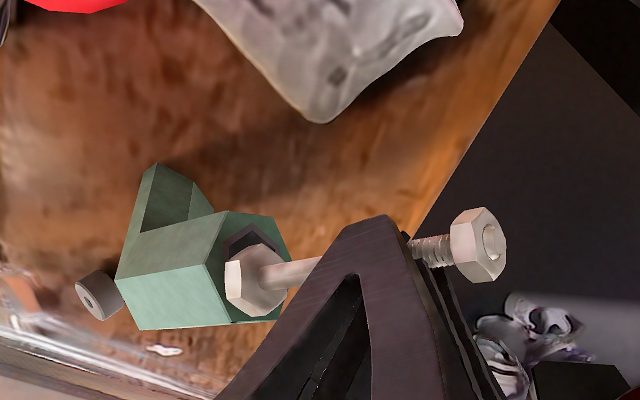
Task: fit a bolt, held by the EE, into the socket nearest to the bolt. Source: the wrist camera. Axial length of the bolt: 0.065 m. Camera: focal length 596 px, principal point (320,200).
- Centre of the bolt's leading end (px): (248,281)
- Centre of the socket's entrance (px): (253,266)
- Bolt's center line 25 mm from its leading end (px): (324,269)
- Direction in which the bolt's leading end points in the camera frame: [-0.74, 0.19, 0.65]
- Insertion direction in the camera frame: [-0.75, 0.18, 0.63]
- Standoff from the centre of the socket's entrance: 2 mm
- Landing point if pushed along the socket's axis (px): (242,282)
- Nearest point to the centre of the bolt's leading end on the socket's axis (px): (258,265)

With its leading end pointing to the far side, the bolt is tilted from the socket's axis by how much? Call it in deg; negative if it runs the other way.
1

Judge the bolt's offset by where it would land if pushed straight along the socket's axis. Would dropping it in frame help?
No

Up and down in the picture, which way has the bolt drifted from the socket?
Down

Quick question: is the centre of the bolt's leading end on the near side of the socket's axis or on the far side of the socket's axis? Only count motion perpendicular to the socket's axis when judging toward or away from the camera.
Near side

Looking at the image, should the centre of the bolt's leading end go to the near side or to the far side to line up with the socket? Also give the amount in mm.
Far side, 4 mm
